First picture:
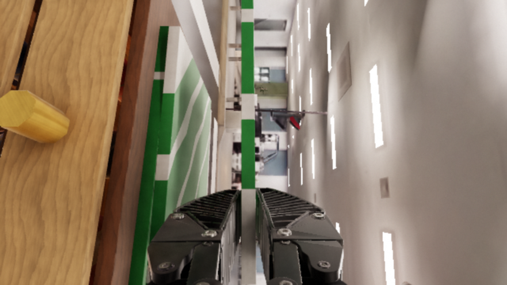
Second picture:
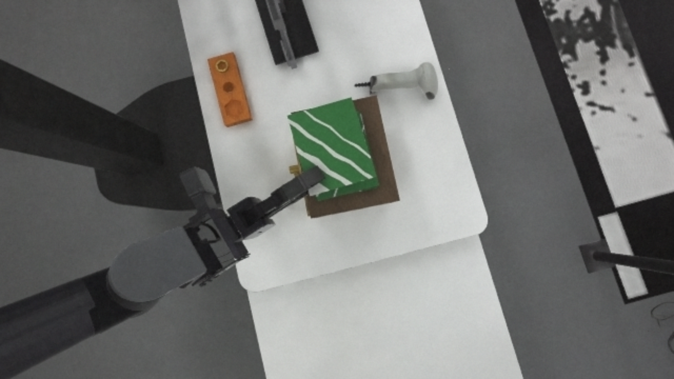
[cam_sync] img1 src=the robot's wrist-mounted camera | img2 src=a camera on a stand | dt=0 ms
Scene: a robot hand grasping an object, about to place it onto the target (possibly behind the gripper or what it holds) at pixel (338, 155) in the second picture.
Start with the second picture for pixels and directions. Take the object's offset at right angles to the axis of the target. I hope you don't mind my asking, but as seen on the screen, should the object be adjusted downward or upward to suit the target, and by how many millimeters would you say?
Downward, 7.5 mm
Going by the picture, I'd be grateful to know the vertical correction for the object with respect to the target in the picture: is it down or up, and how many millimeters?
Down, 7.5 mm
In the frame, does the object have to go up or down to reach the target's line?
It has to go down in the frame.
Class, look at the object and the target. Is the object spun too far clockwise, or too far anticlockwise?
anticlockwise
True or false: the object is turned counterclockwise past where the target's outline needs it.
True
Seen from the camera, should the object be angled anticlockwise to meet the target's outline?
No
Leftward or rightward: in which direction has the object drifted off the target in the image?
Leftward
